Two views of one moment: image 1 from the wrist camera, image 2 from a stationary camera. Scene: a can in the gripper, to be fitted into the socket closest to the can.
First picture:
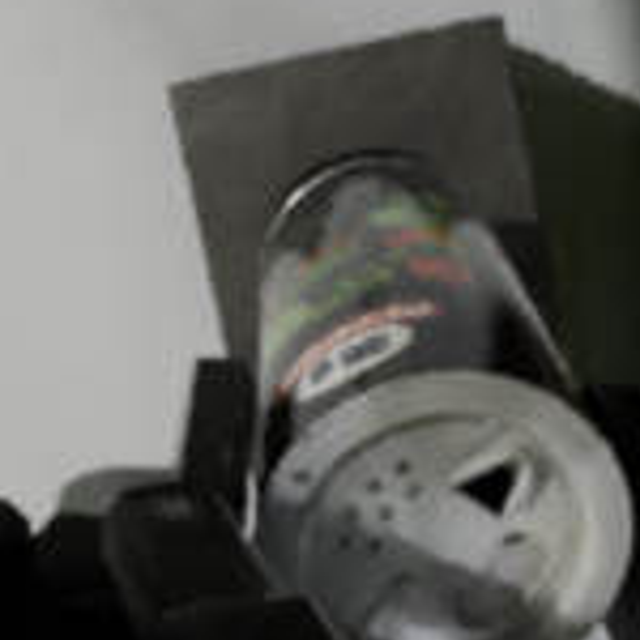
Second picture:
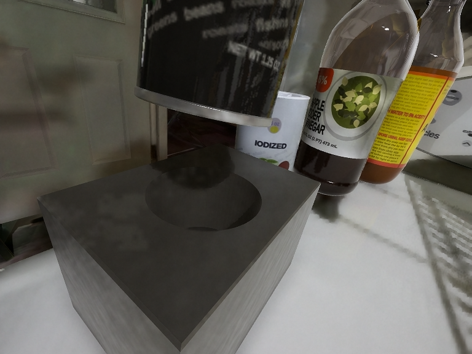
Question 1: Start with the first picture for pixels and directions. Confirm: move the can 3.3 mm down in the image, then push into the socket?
No. Tilt the can's back end 2° left and 9° up in the image, pivoting on its leading end. Then make that move, and push it straight in.
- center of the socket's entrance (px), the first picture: x=374, y=264
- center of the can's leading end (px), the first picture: x=379, y=274
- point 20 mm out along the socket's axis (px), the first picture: x=379, y=282
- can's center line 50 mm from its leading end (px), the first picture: x=408, y=393
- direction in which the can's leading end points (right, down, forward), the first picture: [0.10, -0.27, 0.96]
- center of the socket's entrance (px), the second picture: x=206, y=191
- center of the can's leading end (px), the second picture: x=206, y=110
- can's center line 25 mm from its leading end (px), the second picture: x=223, y=15
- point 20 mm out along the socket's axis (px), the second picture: x=210, y=142
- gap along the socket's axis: 30.9 mm
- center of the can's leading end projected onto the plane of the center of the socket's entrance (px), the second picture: x=199, y=194
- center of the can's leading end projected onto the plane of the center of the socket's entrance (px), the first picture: x=372, y=246
